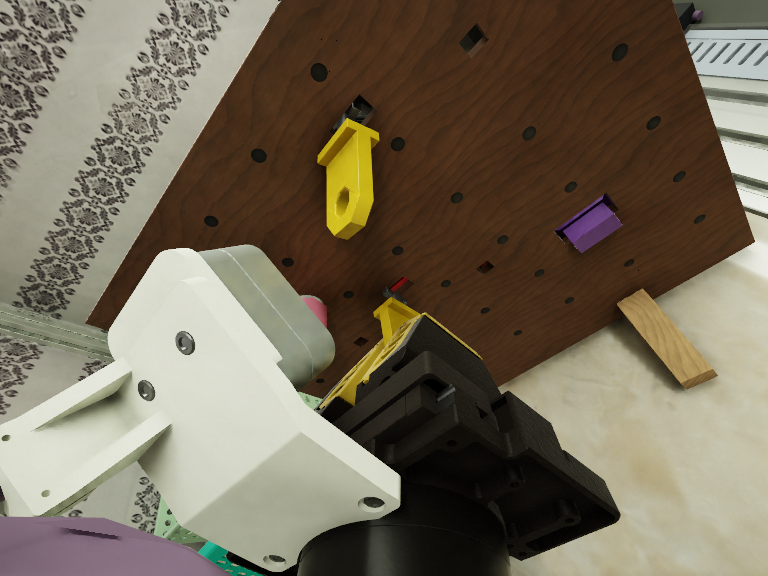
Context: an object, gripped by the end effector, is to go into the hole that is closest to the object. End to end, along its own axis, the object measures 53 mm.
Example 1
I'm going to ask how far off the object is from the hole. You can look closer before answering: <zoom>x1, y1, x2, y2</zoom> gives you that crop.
<zoom>360, 250, 460, 350</zoom>
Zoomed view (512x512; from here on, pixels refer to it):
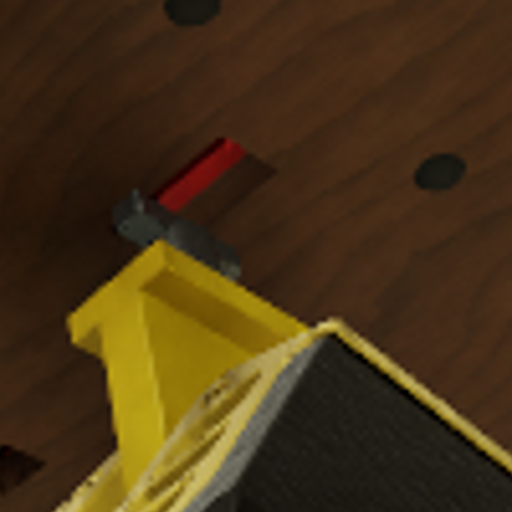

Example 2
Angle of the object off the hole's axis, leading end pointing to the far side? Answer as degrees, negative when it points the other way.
3
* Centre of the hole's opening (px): (192, 200)
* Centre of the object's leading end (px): (175, 229)
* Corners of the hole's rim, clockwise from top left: (109, 230), (222, 134), (277, 169), (164, 261)
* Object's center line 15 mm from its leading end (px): (196, 326)
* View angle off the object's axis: 44°
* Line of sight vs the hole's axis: 46°
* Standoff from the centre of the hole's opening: 4 mm
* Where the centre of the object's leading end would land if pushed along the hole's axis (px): (169, 203)
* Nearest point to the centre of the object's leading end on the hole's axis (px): (198, 225)
